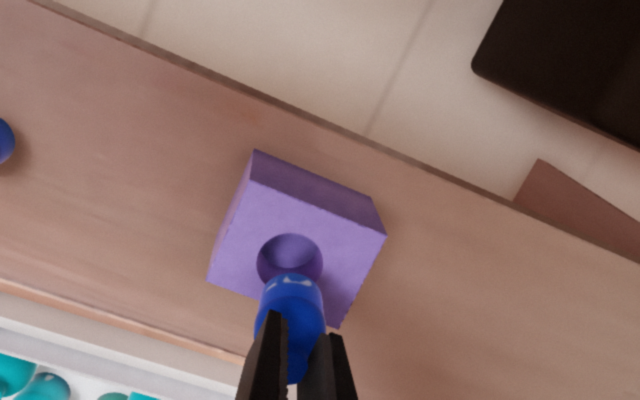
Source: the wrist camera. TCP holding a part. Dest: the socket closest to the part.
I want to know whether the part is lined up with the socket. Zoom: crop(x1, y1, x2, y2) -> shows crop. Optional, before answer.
crop(150, 160, 390, 400)
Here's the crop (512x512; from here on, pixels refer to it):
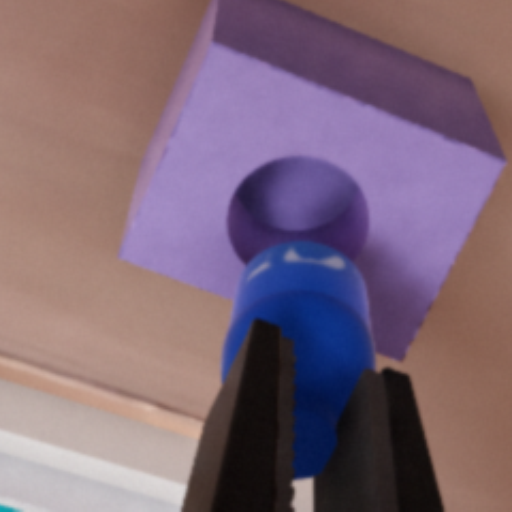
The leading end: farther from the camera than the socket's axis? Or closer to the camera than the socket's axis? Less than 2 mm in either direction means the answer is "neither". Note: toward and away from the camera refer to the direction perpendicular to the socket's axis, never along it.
farther
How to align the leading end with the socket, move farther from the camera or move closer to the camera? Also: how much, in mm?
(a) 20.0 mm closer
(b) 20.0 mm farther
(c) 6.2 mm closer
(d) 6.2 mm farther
c
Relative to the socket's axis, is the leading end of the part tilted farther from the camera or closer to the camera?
closer
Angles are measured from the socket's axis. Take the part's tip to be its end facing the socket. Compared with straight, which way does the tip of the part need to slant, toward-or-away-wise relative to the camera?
Away from the camera
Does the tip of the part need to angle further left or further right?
Further left
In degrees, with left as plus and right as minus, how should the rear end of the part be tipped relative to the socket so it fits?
-2°
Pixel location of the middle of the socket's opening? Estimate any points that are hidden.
[298, 222]
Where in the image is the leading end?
[301, 295]
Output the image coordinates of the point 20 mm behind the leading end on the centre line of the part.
[298, 363]
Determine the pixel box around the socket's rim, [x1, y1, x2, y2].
[226, 156, 369, 285]
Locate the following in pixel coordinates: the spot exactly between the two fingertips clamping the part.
[306, 413]
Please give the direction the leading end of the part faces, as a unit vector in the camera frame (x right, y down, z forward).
[-0.02, -0.42, 0.91]
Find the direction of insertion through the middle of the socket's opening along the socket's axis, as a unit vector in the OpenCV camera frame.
[-0.06, -0.33, 0.94]
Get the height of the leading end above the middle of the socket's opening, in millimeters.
17.6
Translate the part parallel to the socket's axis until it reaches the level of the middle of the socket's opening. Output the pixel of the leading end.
[299, 251]
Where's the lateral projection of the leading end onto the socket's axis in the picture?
[300, 264]
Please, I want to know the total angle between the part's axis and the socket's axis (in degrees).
6
